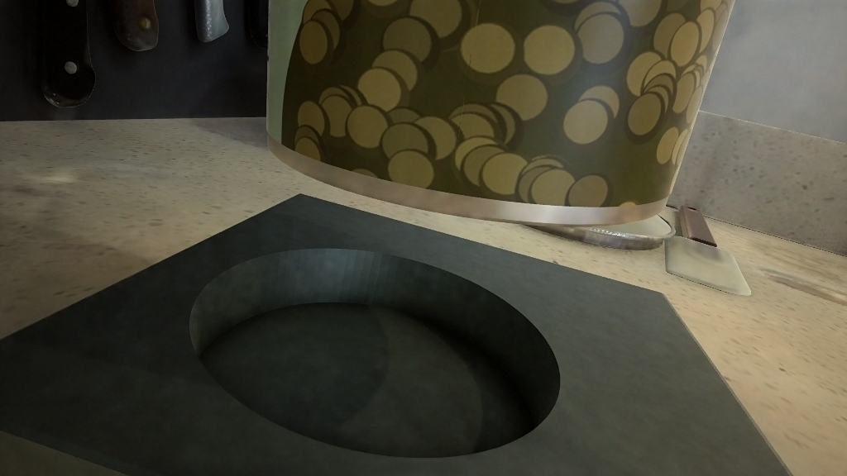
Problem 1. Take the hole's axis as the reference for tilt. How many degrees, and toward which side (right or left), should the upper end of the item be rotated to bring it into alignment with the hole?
4.9° to the right
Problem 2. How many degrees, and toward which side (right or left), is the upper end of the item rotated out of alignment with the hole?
4.9° to the left
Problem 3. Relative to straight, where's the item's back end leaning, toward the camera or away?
It's leaning toward the camera.
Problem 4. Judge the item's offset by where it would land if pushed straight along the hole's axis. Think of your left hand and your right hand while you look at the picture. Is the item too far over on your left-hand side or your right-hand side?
It's too far over on the right-hand side.
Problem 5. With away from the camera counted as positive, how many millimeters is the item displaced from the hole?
4.6 mm
